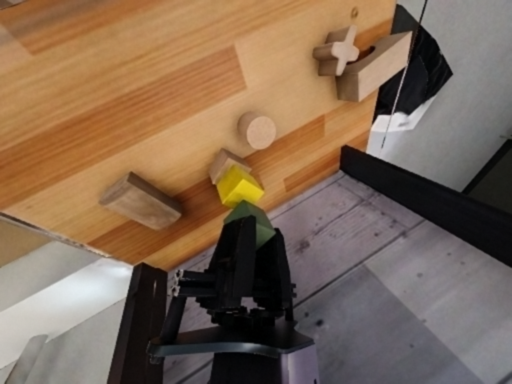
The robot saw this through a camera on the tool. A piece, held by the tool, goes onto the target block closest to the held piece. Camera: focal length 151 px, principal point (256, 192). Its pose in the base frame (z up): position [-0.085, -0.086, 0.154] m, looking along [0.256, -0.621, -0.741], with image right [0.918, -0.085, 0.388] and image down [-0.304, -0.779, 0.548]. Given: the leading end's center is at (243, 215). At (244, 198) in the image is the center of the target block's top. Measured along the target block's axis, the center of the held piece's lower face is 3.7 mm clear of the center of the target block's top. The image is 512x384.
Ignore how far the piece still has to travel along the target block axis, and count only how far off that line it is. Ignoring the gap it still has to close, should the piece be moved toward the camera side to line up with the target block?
Yes
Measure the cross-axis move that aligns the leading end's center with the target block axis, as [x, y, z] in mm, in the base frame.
[4.2, 15.2, 0.0]
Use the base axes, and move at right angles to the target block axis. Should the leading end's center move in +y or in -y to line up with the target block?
+y
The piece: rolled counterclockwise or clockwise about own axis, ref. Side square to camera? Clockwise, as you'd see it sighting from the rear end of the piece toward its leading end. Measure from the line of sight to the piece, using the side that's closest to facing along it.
Counterclockwise
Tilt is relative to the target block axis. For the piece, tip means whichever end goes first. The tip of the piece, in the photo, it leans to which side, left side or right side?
right
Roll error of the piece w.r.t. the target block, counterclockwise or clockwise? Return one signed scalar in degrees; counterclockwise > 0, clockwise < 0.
-1
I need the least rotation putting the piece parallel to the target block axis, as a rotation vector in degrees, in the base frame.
[0, 5, 0]
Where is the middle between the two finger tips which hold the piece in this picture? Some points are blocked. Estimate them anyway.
(253, 225)
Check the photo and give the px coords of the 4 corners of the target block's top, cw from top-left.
(243, 178), (265, 192), (246, 214), (221, 204)
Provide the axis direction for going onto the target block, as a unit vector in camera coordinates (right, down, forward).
[-0.39, -0.55, 0.74]
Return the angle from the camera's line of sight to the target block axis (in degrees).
42
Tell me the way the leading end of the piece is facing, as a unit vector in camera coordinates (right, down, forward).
[-0.31, -0.58, 0.76]
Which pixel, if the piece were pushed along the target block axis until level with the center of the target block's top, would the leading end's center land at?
(242, 212)
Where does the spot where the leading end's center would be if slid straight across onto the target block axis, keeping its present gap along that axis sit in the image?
(246, 201)
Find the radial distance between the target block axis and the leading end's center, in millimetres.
15.8
